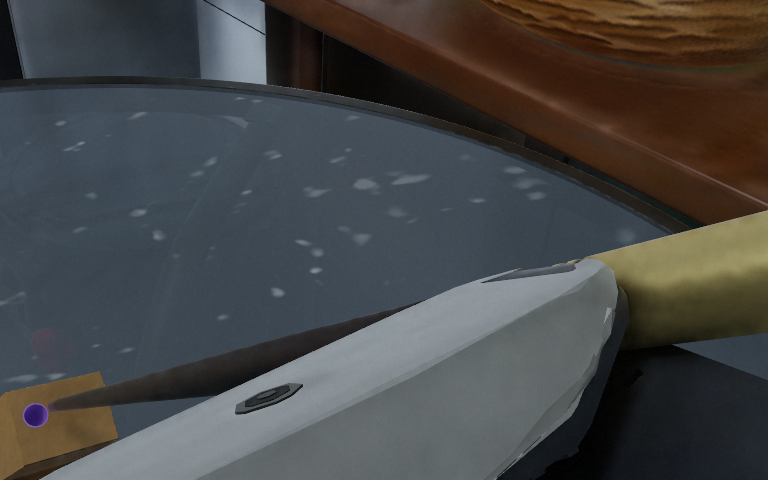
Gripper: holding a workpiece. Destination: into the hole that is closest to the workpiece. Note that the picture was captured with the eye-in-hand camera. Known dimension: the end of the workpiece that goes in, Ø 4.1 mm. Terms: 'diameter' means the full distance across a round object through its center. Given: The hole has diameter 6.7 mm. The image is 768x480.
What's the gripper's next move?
Tilt the workpiece's rear end 2.1 degrees right and 12.4 degrees up in the image, pivoting on its leading end. Move the workpiece 3 mm left and 2 mm down in the image. Then slide it straight in.
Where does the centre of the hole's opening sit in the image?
[35, 415]
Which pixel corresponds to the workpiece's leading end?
[53, 406]
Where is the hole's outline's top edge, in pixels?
[38, 404]
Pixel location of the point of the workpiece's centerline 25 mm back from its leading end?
[75, 401]
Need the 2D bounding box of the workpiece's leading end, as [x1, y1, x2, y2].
[47, 399, 59, 412]
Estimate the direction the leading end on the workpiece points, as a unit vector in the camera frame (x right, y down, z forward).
[-0.59, 0.22, 0.78]
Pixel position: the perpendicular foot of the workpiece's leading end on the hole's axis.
[43, 409]
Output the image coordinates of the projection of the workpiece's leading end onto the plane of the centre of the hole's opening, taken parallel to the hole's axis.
[45, 411]
